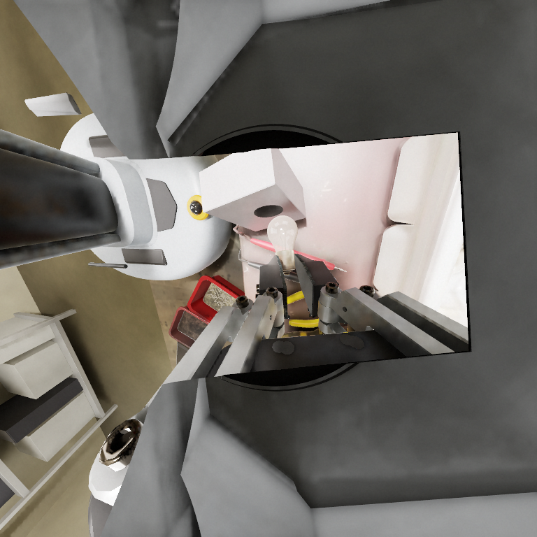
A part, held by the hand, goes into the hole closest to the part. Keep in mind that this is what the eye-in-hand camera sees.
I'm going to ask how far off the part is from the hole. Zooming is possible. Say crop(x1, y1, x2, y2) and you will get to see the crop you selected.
crop(220, 170, 340, 290)
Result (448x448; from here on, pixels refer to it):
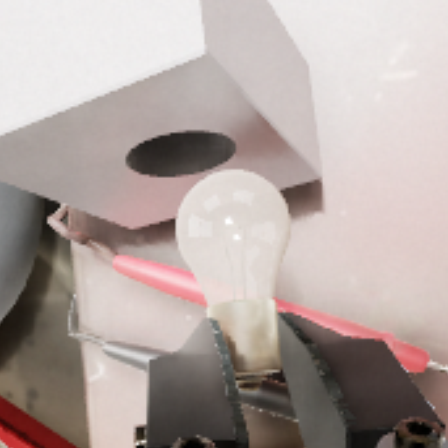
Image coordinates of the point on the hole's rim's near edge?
(175, 132)
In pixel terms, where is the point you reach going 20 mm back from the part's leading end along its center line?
(236, 262)
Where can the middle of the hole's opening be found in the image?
(180, 155)
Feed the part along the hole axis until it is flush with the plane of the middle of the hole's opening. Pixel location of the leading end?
(222, 140)
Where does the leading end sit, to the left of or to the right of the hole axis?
right
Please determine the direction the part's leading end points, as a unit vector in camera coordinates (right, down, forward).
[-0.10, -0.99, 0.04]
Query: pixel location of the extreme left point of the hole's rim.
(125, 164)
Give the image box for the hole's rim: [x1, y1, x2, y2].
[125, 131, 236, 176]
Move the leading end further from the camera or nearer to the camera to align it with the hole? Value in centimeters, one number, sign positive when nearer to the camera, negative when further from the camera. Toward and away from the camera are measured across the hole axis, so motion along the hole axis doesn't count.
-0.51
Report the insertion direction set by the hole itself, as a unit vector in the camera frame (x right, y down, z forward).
[-0.12, -0.99, 0.05]
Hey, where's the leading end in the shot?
(226, 173)
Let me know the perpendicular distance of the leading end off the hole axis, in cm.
1.11
